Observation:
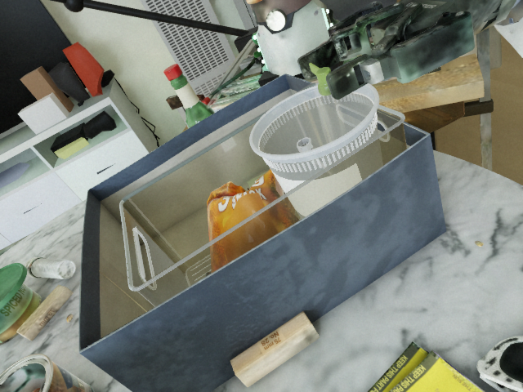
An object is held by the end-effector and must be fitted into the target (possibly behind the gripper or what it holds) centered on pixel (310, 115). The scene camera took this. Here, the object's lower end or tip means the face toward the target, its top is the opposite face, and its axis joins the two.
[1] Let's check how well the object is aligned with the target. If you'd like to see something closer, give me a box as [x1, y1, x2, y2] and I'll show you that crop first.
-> [210, 20, 520, 330]
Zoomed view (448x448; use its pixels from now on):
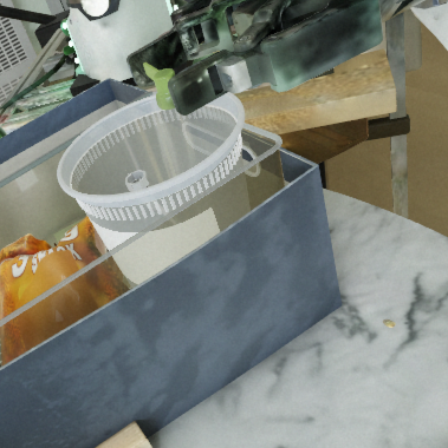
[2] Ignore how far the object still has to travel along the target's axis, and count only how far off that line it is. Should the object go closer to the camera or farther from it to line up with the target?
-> Closer
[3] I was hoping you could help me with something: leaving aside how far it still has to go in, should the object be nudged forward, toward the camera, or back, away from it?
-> forward
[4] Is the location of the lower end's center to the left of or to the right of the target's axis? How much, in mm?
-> Right, 22.3 mm
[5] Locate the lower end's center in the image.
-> x=172, y=104
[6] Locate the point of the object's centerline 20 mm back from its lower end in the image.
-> x=163, y=75
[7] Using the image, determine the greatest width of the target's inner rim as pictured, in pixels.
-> 188 px
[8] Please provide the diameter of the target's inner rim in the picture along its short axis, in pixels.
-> 83 px
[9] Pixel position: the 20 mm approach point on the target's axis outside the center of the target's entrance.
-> x=133, y=108
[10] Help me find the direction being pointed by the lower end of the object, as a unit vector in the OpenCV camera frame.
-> [0.37, 0.72, 0.59]
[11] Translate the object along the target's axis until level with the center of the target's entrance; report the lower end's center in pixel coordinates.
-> x=172, y=104
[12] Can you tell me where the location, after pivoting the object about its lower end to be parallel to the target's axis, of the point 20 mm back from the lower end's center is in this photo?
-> x=162, y=75
